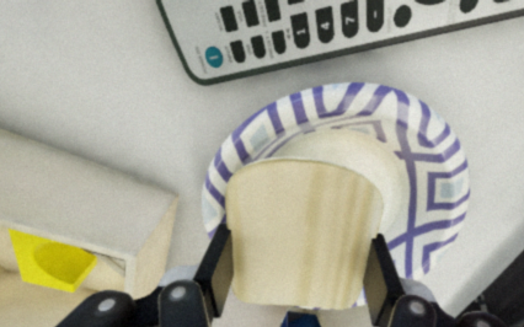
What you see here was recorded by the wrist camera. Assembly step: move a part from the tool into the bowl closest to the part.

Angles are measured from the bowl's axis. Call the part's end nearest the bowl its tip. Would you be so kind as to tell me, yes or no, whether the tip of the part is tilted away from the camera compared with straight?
Yes

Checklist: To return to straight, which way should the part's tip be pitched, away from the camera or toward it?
The tip should be pitched 14.9° toward the camera.
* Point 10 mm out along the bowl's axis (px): [336, 246]
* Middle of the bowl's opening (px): [334, 235]
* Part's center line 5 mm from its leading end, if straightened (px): [301, 242]
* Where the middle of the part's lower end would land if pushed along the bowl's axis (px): [300, 208]

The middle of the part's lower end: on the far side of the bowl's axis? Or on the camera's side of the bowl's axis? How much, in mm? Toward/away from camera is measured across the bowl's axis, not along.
Camera's side, 21.4 mm

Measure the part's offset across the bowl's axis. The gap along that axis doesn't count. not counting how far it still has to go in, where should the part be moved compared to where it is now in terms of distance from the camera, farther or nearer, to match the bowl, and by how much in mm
farther, 21.4 mm
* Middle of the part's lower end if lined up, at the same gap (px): [340, 263]
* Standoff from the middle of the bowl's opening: 23.4 mm
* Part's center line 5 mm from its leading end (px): [301, 239]
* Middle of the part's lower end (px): [301, 235]
